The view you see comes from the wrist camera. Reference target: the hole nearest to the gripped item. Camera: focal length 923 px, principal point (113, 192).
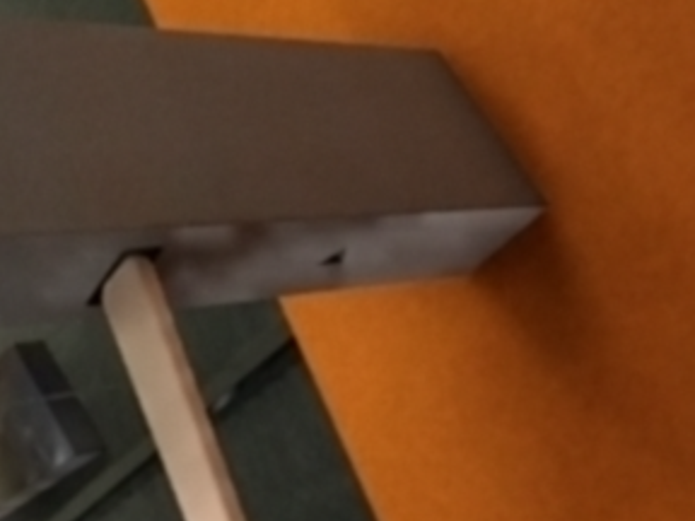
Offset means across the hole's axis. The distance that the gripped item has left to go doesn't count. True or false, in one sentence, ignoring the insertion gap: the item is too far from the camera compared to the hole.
False, it is not too far from the camera.

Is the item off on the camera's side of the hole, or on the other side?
the camera's side
